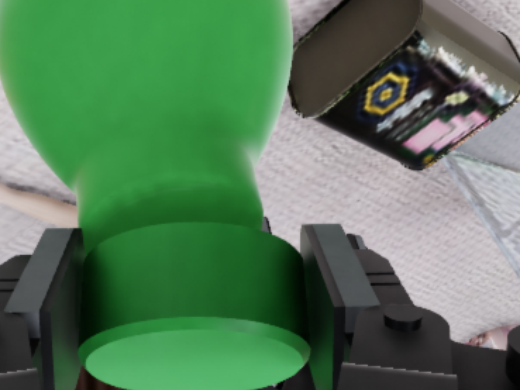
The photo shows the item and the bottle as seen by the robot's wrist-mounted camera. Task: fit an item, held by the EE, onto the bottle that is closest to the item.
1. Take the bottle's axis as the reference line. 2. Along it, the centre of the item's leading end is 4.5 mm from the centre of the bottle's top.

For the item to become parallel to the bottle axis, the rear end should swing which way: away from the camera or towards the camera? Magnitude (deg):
Towards, 8°
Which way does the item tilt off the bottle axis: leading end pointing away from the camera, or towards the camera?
Towards
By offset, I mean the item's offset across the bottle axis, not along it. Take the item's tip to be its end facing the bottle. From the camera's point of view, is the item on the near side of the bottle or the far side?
The far side.
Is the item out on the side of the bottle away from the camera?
Yes
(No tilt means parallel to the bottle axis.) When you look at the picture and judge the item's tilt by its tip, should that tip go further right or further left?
The tip should go further left.
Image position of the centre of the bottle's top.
x=173, y=238
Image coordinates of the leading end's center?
x=193, y=270
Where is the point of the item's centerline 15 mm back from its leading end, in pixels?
x=194, y=351
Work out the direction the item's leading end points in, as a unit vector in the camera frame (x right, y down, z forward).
[-0.01, -0.84, 0.55]
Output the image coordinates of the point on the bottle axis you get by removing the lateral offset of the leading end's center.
x=176, y=259
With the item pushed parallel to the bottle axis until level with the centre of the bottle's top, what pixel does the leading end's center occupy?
x=190, y=249
